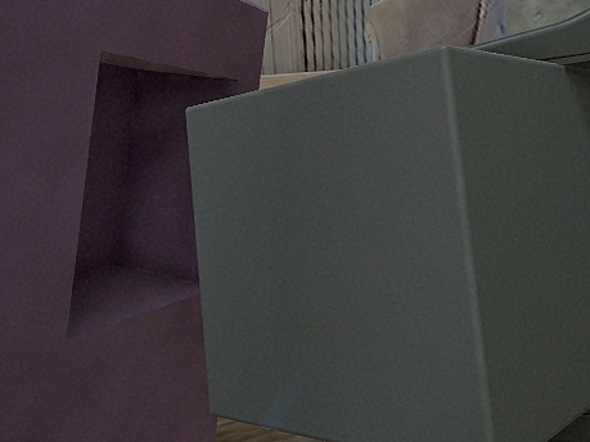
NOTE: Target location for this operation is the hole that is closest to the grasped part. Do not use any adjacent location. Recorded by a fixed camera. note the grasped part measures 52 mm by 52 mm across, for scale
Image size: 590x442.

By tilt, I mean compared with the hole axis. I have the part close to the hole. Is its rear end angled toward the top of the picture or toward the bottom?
Top
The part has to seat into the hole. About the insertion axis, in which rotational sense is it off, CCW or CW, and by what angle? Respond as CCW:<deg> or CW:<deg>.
CCW:2
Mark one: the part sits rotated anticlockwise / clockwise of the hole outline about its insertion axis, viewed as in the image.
anticlockwise
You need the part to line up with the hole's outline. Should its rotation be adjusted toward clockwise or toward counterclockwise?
It should be adjusted toward clockwise.
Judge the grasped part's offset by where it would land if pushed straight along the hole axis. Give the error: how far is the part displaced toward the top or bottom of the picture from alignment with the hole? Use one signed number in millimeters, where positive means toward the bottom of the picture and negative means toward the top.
+5 mm
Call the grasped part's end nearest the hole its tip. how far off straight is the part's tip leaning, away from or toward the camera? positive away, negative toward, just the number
+22°
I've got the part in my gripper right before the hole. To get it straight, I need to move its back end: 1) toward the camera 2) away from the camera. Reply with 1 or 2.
2
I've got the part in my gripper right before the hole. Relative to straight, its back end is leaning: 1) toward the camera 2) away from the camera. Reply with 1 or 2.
1
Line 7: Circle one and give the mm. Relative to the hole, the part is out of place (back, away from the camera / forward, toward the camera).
Forward, toward the camera, 1 mm
